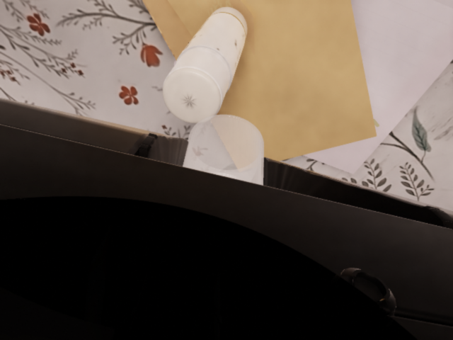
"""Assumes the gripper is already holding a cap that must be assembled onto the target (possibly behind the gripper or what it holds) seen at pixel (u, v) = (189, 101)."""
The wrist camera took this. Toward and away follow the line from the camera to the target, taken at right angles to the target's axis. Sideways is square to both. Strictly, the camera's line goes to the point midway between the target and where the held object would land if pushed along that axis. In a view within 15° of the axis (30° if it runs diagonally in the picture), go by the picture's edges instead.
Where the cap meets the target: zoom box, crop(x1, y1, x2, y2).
crop(90, 0, 330, 240)
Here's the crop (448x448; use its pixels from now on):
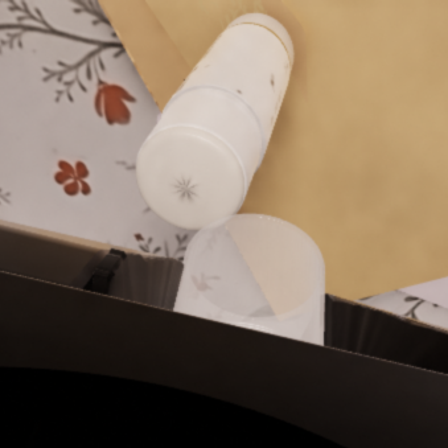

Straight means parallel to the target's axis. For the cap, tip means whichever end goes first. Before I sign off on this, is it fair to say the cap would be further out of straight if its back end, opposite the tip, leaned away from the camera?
Yes

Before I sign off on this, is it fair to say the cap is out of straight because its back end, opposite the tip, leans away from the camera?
Yes

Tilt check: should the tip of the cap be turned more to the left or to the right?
right

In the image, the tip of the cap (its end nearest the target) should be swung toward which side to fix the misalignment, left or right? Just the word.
right

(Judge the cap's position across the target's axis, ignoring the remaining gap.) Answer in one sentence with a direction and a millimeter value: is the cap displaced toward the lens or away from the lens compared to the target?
It is displaced 1.1 mm away from the lens.

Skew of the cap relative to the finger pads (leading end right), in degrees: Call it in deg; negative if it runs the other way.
+0.1

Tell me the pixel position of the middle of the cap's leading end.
[254, 270]

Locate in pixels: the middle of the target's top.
[186, 189]

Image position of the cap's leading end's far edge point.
[232, 315]

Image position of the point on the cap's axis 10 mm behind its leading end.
[249, 309]

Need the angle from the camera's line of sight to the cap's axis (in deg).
42.1

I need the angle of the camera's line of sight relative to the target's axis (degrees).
32.1

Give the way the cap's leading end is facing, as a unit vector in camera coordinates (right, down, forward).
[0.08, -0.73, 0.68]

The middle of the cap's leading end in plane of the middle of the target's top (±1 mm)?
no

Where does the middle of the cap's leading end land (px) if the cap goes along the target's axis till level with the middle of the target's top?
[265, 226]

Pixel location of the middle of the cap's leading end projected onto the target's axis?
[164, 230]
